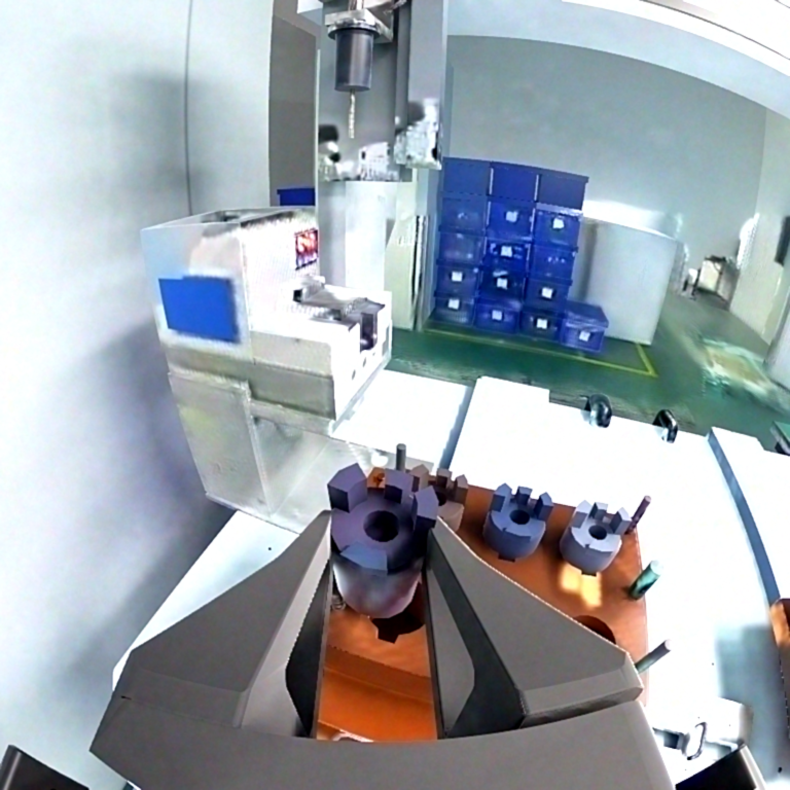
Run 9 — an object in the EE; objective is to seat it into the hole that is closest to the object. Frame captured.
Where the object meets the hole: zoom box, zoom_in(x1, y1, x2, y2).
zoom_in(210, 340, 540, 670)
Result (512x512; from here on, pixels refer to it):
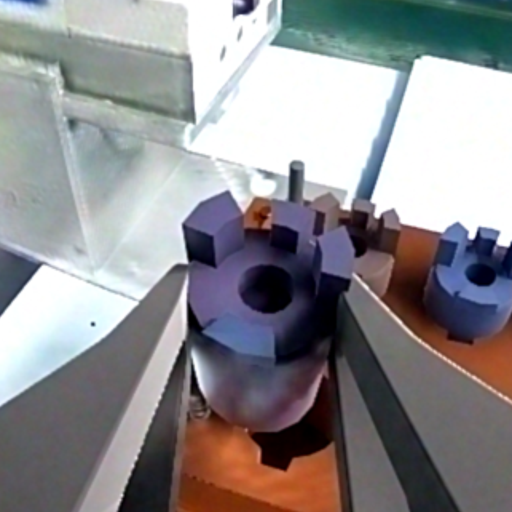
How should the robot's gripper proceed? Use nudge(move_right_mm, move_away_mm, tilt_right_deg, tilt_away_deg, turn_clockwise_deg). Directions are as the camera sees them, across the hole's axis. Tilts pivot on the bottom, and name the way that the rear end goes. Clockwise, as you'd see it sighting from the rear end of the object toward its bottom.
nudge(8.8, 0.2, -1, 11, 0)
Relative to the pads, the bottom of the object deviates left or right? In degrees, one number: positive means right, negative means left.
0.3
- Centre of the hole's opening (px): x=291, y=416
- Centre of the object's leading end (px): x=259, y=379
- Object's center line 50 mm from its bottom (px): x=262, y=290
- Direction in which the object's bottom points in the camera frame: [-0.05, 0.72, 0.69]
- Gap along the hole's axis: 21 mm
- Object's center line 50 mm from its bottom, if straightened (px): x=259, y=245
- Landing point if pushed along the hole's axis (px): x=259, y=415
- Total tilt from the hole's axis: 11.5 deg
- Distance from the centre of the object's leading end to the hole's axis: 9 mm
